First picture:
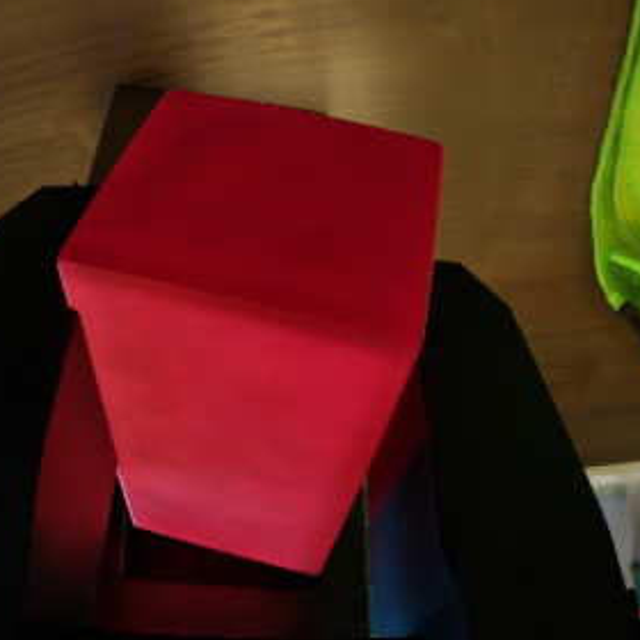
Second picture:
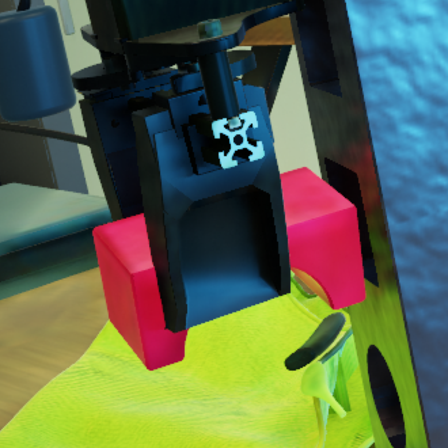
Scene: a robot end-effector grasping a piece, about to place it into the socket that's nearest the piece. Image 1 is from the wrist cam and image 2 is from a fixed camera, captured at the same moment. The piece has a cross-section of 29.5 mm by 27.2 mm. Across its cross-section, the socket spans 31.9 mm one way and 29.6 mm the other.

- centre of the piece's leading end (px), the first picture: [247, 476]
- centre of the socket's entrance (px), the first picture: [225, 497]
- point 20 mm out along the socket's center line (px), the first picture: [247, 442]
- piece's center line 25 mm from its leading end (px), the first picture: [254, 392]
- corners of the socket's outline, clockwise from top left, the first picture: [135, 407], [318, 426], [323, 590], [118, 577]
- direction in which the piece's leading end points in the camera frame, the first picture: [-0.05, 0.54, 0.84]
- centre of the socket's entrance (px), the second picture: [350, 221]
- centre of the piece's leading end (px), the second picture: [337, 231]
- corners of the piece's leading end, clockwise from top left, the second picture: [307, 164], [357, 204], [367, 301], [318, 256]
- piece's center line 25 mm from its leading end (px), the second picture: [247, 259]
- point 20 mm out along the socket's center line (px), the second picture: [275, 239]
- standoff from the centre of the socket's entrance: 3.4 mm
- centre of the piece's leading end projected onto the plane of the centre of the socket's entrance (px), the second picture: [349, 228]
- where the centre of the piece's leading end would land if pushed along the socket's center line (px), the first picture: [243, 484]
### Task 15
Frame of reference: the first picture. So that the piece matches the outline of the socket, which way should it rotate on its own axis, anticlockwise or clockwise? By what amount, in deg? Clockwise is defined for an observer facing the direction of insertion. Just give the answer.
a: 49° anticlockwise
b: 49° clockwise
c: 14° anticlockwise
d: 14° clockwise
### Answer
c
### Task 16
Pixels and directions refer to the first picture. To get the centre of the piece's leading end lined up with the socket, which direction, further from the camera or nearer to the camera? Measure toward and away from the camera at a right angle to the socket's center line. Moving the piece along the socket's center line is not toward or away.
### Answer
nearer
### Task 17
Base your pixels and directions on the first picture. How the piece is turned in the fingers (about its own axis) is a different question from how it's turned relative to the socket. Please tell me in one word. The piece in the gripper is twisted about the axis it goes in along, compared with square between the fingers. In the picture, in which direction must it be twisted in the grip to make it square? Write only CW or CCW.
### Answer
CCW
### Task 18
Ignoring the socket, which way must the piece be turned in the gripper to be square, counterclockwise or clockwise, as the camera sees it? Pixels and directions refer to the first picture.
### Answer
It must be turned counterclockwise in the gripper.
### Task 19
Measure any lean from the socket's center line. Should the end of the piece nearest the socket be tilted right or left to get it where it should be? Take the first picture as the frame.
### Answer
left
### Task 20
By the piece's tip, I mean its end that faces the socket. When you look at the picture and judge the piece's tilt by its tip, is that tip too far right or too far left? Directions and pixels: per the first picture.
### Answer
The tip is too far right.
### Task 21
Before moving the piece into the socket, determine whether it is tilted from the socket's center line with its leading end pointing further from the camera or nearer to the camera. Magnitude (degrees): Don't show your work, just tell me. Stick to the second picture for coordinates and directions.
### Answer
further, 7°
